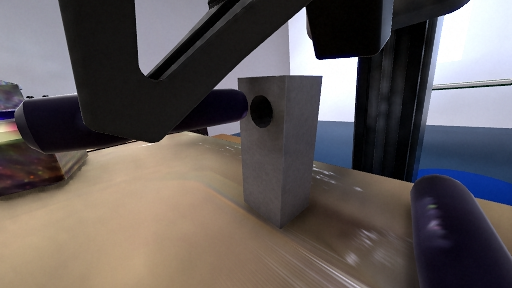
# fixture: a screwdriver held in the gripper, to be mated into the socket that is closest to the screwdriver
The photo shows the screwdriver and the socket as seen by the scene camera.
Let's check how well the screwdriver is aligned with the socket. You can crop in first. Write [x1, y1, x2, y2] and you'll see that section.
[160, 0, 310, 150]
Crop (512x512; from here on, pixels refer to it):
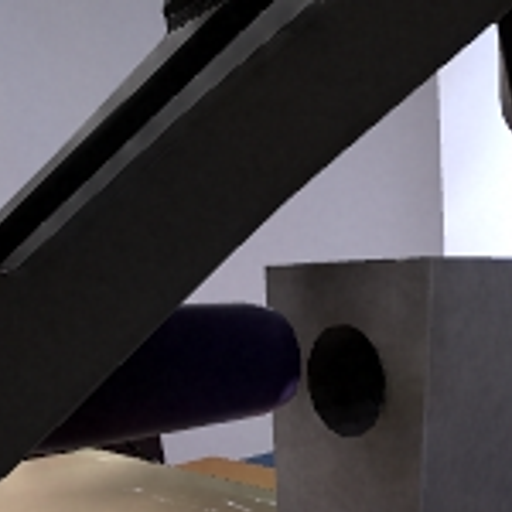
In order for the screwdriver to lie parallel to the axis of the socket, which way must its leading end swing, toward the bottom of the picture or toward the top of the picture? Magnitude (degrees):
down, 1°
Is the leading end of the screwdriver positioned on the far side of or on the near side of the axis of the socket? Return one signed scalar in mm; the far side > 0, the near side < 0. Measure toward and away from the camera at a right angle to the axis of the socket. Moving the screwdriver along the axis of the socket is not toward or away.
-2
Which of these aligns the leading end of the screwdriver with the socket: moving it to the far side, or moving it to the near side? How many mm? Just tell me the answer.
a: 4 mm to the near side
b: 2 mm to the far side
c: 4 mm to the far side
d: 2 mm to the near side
b
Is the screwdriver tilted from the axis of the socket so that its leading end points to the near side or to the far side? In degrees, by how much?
0°
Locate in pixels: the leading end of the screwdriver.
(278,357)
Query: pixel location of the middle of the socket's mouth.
(343,382)
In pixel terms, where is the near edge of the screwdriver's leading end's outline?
(309,351)
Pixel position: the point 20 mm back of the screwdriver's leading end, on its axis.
(118,379)
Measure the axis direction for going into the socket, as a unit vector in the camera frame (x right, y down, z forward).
[0.74, -0.24, 0.63]
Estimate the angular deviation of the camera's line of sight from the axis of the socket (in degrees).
47°
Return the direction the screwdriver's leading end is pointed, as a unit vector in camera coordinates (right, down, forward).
[0.74, -0.25, 0.62]
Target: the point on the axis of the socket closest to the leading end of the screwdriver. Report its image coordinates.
(276,393)
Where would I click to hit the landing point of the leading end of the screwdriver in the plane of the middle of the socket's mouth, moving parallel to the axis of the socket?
(346,348)
